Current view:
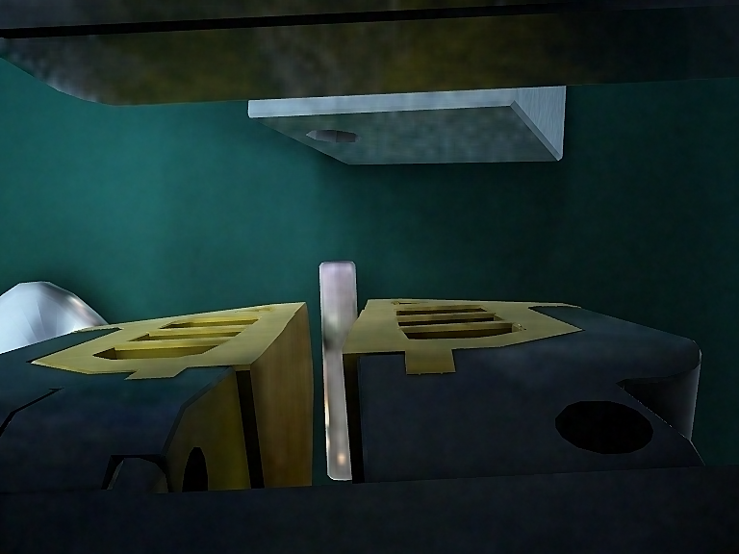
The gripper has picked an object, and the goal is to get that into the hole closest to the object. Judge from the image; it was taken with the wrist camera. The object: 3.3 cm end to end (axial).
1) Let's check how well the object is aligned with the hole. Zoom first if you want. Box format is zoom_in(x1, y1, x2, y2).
zoom_in(140, 50, 570, 480)
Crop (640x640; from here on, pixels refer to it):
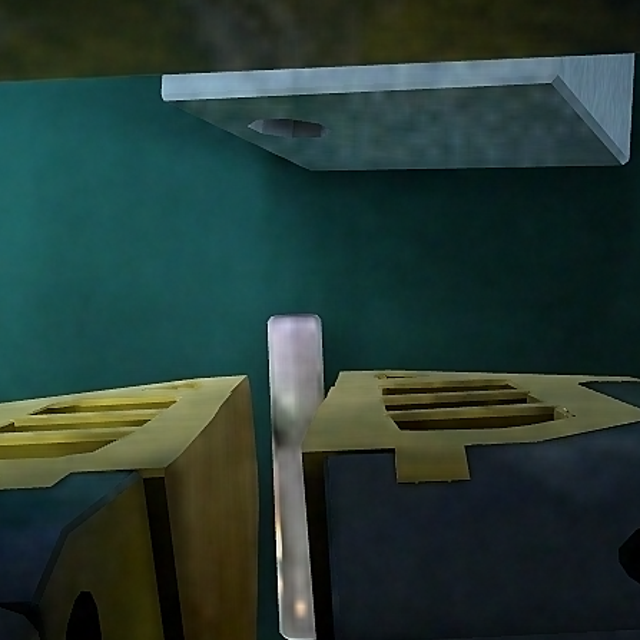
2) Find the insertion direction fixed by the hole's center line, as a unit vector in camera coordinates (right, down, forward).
[0.06, -1.00, 0.05]
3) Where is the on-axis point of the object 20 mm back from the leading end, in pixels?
(302, 508)
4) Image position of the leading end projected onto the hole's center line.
(277, 313)
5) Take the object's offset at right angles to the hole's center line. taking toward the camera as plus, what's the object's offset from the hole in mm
-2 mm
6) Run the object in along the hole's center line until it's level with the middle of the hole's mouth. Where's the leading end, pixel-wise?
(306, 133)
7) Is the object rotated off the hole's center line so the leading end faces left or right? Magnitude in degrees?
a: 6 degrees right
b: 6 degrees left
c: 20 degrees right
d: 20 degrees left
b
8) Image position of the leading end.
(294, 315)
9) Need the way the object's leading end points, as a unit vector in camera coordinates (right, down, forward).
[-0.04, -1.00, 0.06]
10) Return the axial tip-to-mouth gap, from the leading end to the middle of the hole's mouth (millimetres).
19 mm
